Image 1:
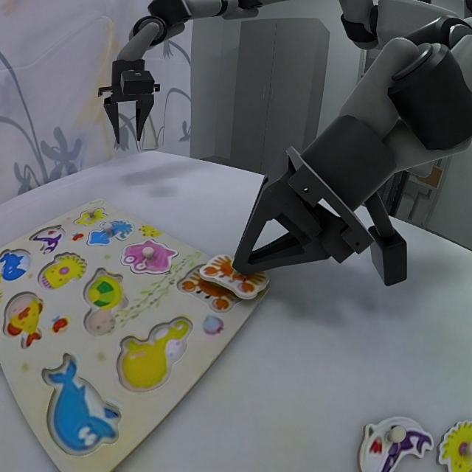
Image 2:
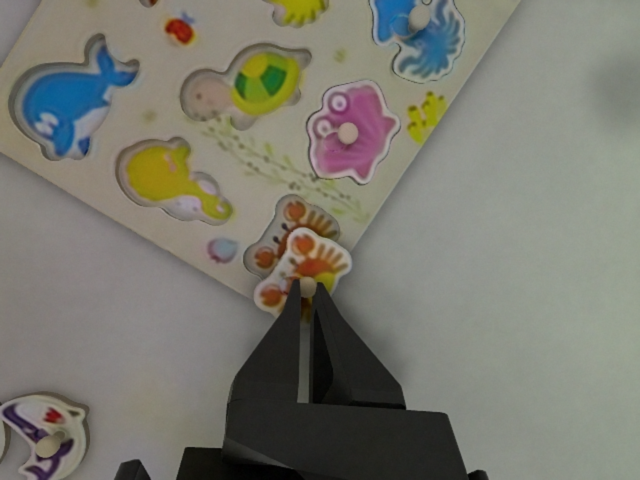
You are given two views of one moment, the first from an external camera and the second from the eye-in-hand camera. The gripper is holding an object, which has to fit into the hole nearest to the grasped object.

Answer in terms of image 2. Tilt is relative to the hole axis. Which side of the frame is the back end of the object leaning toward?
Right
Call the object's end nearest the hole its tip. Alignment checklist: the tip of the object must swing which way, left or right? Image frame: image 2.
right
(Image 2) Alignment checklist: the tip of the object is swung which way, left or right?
left
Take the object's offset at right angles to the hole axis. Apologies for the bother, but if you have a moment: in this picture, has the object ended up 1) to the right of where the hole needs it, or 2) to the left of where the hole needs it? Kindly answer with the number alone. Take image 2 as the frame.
1
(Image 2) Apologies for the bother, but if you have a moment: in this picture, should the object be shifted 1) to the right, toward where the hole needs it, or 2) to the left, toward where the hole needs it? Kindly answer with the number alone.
2
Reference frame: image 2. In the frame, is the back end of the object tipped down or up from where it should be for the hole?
down
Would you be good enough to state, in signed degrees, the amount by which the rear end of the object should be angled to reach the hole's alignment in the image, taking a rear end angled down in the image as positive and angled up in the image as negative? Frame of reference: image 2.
-3°
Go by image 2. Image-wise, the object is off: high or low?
Low
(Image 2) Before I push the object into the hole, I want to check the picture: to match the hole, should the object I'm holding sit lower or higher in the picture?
higher
